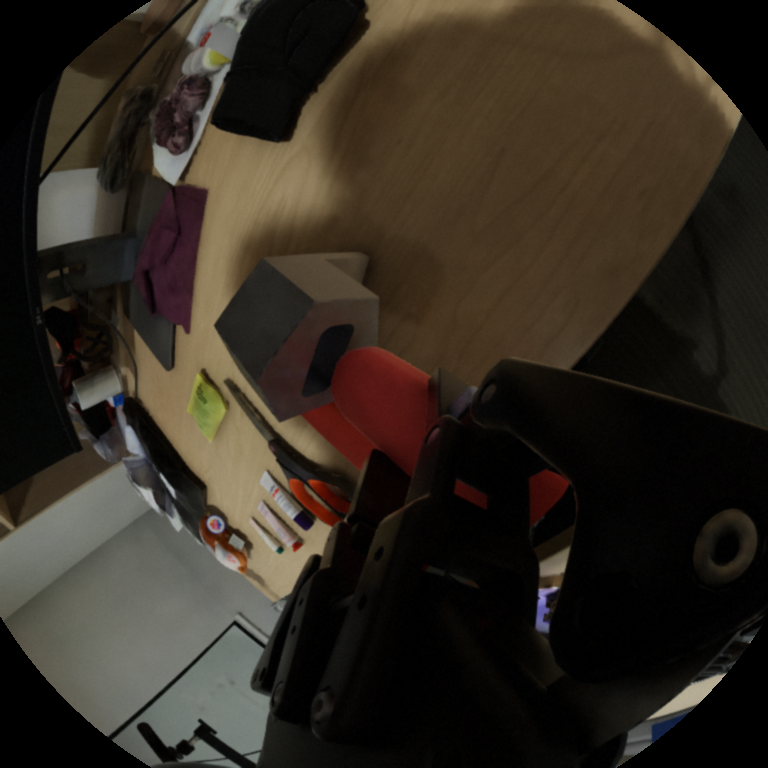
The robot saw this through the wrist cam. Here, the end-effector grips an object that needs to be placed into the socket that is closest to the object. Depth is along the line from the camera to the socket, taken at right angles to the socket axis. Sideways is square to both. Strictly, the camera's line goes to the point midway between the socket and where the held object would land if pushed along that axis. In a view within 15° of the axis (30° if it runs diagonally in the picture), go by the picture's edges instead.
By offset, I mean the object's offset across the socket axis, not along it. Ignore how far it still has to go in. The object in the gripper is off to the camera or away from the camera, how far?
Away from the camera, 10.0 mm.
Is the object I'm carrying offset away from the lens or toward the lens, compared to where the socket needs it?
It's offset away from the lens.
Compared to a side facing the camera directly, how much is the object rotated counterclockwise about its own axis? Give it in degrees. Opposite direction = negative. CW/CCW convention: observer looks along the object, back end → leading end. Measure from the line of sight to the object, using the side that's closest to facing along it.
34
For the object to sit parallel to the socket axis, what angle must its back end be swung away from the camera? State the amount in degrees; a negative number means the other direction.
3
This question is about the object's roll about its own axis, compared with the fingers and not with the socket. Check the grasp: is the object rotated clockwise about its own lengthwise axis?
No
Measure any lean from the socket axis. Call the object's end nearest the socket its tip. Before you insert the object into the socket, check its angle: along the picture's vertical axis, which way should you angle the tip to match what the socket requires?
Up
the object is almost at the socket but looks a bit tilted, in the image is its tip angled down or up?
its tip is angled down.
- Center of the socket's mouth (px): (327, 362)
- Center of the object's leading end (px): (343, 368)
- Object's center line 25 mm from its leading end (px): (382, 398)
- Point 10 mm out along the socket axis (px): (341, 376)
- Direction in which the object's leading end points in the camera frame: [-0.74, -0.54, 0.39]
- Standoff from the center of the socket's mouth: 2.7 mm
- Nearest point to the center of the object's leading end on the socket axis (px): (330, 365)
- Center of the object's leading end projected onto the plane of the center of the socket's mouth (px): (339, 364)
